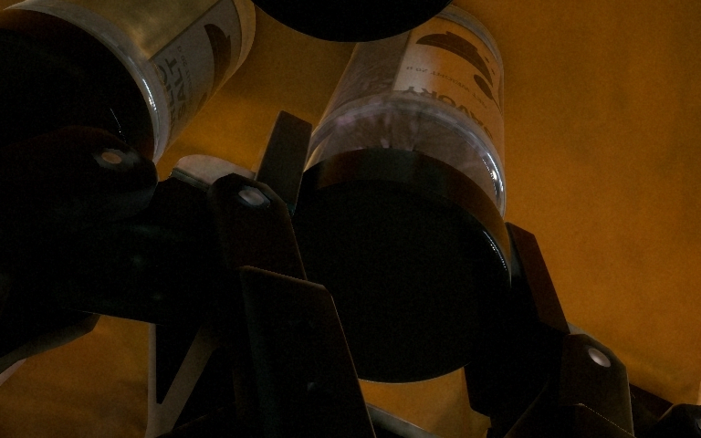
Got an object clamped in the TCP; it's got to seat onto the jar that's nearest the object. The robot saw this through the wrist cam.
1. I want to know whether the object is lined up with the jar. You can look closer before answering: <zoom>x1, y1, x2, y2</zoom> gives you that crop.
<zoom>190, 20, 590, 420</zoom>
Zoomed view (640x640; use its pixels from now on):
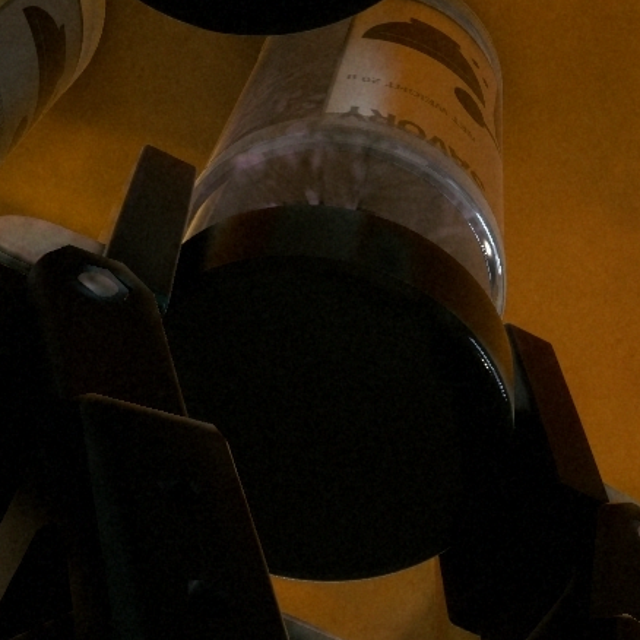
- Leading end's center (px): (316, 373)
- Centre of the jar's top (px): (330, 295)
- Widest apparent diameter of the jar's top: 343 px
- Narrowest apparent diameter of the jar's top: 292 px
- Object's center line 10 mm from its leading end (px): (306, 427)
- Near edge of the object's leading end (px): (354, 208)
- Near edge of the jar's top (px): (366, 139)
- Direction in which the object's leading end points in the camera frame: [0.16, -0.55, 0.82]
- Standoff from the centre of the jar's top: 14.9 mm
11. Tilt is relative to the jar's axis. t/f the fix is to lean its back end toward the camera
true
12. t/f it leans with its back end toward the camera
false
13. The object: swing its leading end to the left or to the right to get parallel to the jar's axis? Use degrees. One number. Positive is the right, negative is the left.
1.0
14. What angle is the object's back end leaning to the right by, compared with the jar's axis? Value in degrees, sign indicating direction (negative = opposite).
1.0
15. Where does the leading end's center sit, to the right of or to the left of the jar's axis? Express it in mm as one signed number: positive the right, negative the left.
0.5
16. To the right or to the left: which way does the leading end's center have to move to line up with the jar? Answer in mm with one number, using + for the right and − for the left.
-0.5
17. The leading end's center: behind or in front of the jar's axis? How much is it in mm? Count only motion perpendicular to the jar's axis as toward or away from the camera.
1.9 mm behind
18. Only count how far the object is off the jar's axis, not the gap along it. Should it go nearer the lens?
Yes
